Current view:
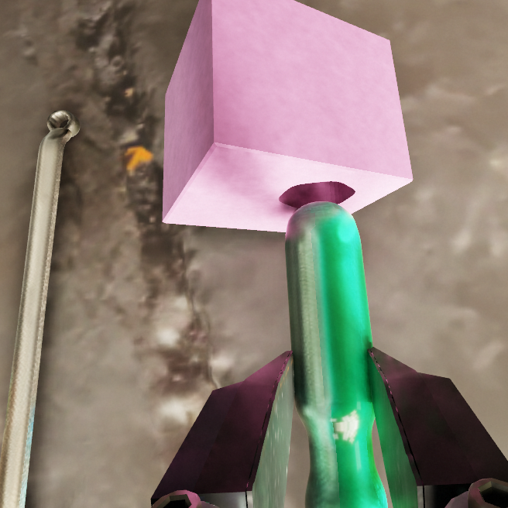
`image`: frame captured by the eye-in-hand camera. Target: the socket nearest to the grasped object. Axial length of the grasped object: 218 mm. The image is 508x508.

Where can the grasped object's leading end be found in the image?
[318, 203]
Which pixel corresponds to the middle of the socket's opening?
[316, 196]
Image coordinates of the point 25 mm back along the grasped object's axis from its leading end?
[326, 290]
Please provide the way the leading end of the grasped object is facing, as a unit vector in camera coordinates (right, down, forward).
[-0.08, -0.96, 0.27]
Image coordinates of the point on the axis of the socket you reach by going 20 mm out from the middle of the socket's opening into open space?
[323, 264]
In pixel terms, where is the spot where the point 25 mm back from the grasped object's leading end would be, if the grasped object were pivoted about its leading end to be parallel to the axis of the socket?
[326, 289]
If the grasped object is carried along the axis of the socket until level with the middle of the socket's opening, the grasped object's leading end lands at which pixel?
[318, 198]
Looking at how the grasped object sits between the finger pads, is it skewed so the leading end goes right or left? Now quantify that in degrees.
1° left
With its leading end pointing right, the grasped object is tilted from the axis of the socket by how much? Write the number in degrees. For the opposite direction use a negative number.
0
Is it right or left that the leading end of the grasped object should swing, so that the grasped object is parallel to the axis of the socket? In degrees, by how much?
0°
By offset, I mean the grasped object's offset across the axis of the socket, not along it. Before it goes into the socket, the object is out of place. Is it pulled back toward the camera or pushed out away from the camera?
Pushed out
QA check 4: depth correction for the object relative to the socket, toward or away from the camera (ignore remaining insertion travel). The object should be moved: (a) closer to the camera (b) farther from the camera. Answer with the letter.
a
